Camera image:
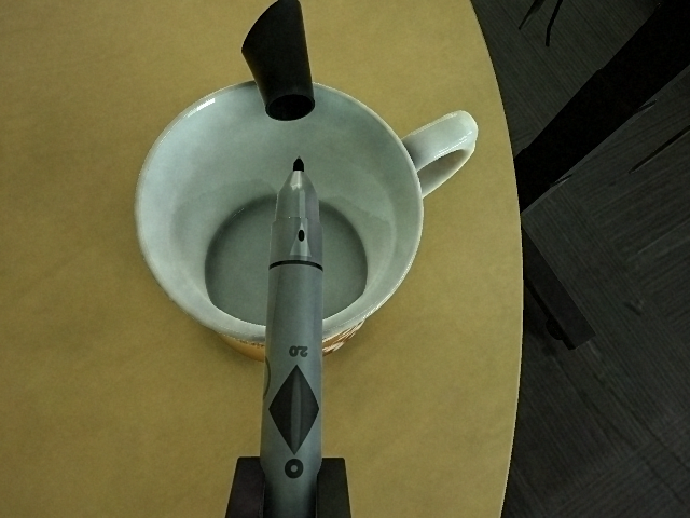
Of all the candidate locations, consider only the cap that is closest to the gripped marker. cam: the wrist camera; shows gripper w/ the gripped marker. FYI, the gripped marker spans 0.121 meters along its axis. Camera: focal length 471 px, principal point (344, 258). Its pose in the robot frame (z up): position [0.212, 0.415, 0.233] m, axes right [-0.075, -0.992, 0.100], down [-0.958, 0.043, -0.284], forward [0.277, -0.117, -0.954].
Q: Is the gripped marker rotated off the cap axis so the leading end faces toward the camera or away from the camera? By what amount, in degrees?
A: away, 4 degrees

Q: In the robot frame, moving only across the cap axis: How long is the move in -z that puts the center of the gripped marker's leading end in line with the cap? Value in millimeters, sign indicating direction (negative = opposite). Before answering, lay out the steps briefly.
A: Move right ≈ -0.2 mm, along [0.10, -0.99, 0.09]
Move away from the camera ≈ 2.7 mm, along [0.02, -0.09, -1.00]
z: -0.2 × 0.09 + 2.7 × -1.0 = -2.7 mm
Answer: 2.7

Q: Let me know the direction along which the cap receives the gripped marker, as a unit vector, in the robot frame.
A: [0.99, 0.10, 0.01]

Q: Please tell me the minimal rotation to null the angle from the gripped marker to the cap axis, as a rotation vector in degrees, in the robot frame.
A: [0, -4, 10]

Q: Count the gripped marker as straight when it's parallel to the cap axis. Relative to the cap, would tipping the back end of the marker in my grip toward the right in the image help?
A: Yes

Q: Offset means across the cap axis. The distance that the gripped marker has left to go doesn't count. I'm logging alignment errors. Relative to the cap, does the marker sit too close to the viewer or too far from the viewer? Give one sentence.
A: It sits too close to the viewer.

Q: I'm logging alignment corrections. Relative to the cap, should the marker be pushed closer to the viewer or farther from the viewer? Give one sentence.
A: It should be pushed farther from the viewer.

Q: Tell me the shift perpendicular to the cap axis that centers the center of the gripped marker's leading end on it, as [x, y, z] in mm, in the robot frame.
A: [0.0, -0.1, -2.7]
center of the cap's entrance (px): (290, 107)
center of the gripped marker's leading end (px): (299, 155)
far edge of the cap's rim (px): (292, 119)
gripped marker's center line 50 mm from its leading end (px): (294, 316)
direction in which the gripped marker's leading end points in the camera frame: [-0.01, -0.94, 0.33]
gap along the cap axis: 18.7 mm
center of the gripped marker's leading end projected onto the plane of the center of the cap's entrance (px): (290, 102)
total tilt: 10 degrees
